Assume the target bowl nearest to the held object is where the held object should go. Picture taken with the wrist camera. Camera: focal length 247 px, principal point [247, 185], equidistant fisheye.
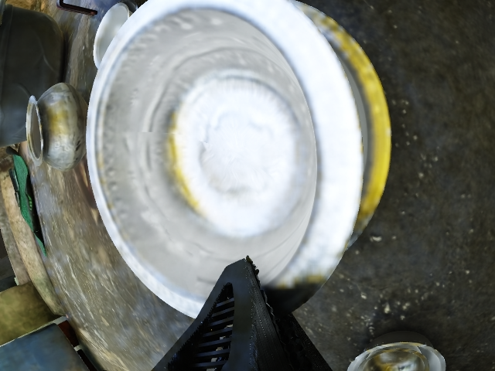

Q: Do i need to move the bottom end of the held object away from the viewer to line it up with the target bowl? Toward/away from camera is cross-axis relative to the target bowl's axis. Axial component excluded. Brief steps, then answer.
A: Leading end at [235, 151], target bowl at [225, 141]
Gap along the axis ≈ 8.2 mm
Pushed straight in, it lands at [241, 150]
Its miss has a component of 15.4 px toward the viewer
Scale that way ≈ 1.19 px/mm
Offset = 15.4 / 1.19 = 12.9 mm
=> Yes
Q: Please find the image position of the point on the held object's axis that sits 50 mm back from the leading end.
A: [180, 158]
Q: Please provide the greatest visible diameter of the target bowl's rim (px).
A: 263 px
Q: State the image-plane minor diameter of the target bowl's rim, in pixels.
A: 228 px
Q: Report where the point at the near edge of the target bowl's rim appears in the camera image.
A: [373, 130]
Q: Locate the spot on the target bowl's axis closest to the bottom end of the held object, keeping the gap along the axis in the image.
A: [218, 141]
